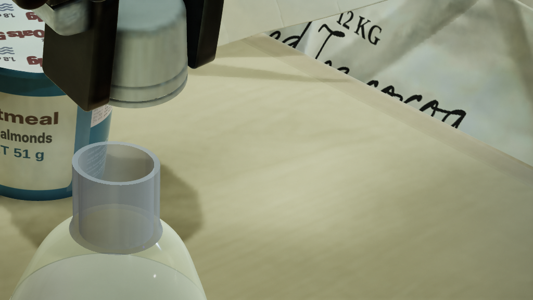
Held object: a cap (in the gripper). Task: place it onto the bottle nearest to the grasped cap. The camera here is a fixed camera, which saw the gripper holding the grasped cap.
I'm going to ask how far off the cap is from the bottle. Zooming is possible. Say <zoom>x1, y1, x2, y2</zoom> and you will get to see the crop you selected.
<zoom>0, 0, 280, 280</zoom>
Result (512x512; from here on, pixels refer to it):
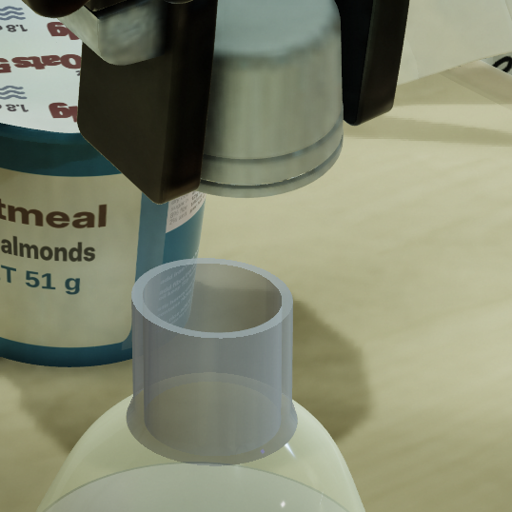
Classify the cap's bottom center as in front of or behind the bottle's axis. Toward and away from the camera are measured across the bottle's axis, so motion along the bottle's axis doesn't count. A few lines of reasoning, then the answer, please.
Bottom at (241, 139), bottle at (212, 296)
Gap along the axis ≈ 25.2 mm
Pushed straight on, it lands at (234, 284)
Its miss has a component of 13.5 px away from the viewer
Scale that way ≈ 3.23 px/mm
Offset = 13.5 / 3.23 = 4.2 mm
=> Behind
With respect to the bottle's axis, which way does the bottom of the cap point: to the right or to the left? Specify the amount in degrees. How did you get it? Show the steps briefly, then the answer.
Bottom at (241, 139)
20 mm back along its center line: (245, 27)
If it were straight, that would be at (246, 19)
The difference has a component of 1.2 px to the left
At about 6.82 px/mm, that's 1.2 / 6.82 = 0.2 mm
Its tail end leans asin(0.2 / 20) = 1° that way, so its bottom points to the right
=> 1° right
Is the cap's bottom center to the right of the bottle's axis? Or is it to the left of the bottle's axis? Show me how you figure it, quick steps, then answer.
Bottom at (241, 139), bottle at (212, 296)
Gap along the axis ≈ 25.2 mm
Pushed straight on, it lands at (234, 284)
Its miss has a component of 21.5 px to the right
Scale that way ≈ 6.49 px/mm
Offset = 21.5 / 6.49 = 3.3 mm
=> Right
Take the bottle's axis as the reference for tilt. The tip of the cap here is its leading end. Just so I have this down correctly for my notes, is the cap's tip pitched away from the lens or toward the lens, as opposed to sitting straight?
Away
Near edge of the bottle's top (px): (209, 338)
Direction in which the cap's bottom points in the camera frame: [-0.08, 0.80, 0.59]
